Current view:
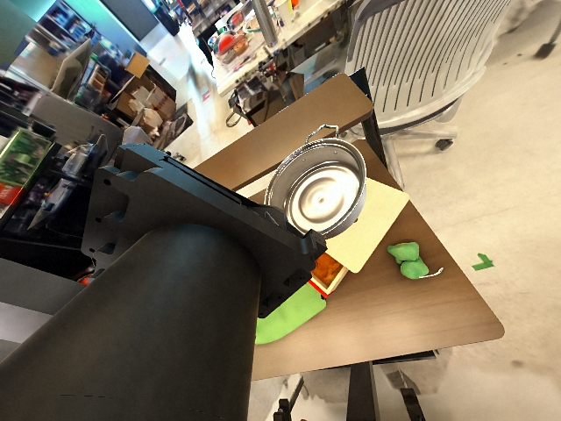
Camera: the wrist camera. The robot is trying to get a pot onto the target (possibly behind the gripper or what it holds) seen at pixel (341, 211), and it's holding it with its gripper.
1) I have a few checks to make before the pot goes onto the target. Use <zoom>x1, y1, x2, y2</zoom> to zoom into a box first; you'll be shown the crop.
<zoom>210, 90, 470, 350</zoom>
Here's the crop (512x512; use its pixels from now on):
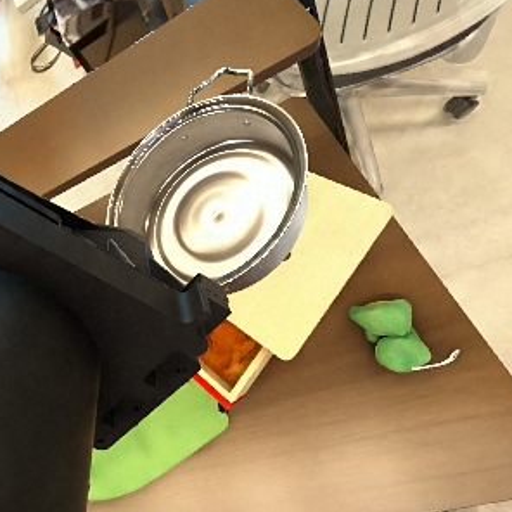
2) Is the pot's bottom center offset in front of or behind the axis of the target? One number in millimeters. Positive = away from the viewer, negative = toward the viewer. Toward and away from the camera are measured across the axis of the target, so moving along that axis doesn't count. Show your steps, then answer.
Bottom at (216, 215), target at (259, 238)
Gap along the axis ≈ 138.3 mm
Pushed straight on, it lands at (248, 273)
Its miss has a component of 29.8 px toward the viewer
Scale that way ≈ 1.1 px/mm
Offset = 29.8 / 1.1 = 27.1 mm
Final answer: -27.1
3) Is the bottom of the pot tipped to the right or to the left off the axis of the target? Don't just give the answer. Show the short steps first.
Bottom at (216, 215)
30 mm back along its center line: (187, 188)
If it were straight, that would be at (202, 190)
The difference has a component of 13.7 px to the left
At about 2.29 px/mm, that's 13.7 / 2.29 = 6.0 mm
Its upper end leans asin(6.0 / 30) = 12° that way, so its bottom points to the right
Final answer: right
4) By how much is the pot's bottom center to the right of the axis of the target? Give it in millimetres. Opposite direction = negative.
-19.8
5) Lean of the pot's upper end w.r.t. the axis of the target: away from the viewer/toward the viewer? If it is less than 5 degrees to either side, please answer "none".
away
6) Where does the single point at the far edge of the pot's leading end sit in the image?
(198, 158)
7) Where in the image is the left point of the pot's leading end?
(151, 249)
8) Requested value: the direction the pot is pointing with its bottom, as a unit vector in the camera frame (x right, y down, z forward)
[0.61, 0.37, 0.71]
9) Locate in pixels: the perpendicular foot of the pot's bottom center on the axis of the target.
(236, 158)
